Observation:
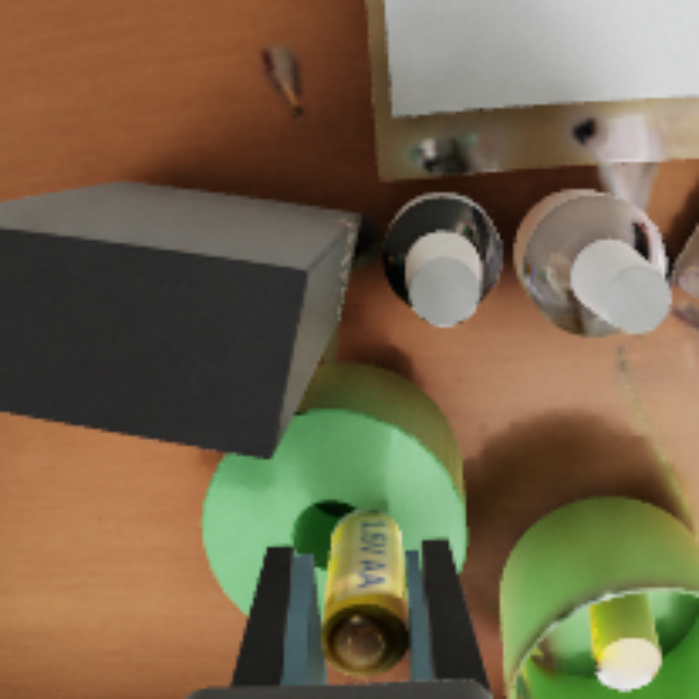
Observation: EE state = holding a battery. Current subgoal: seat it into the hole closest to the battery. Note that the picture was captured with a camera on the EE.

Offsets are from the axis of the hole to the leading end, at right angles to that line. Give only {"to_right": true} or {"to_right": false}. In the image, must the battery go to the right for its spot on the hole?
{"to_right": false}
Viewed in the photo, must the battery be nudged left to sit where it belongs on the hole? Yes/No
Yes
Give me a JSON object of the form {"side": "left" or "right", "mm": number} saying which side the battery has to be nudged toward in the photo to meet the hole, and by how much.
{"side": "left", "mm": 7}
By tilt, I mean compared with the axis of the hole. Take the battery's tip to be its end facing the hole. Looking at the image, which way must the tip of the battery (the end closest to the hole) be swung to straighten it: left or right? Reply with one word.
right
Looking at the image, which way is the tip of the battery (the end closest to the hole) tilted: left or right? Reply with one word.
left
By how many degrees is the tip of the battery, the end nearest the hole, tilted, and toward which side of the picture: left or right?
3° to the left
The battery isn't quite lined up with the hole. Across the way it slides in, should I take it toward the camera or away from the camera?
away
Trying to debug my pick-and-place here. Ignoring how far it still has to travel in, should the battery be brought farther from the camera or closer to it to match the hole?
Farther
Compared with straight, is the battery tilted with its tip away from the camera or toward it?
It's tilted with its tip away from the camera.
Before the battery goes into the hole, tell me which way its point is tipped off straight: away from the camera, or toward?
Away
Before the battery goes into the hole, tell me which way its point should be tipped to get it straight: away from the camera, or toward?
Toward
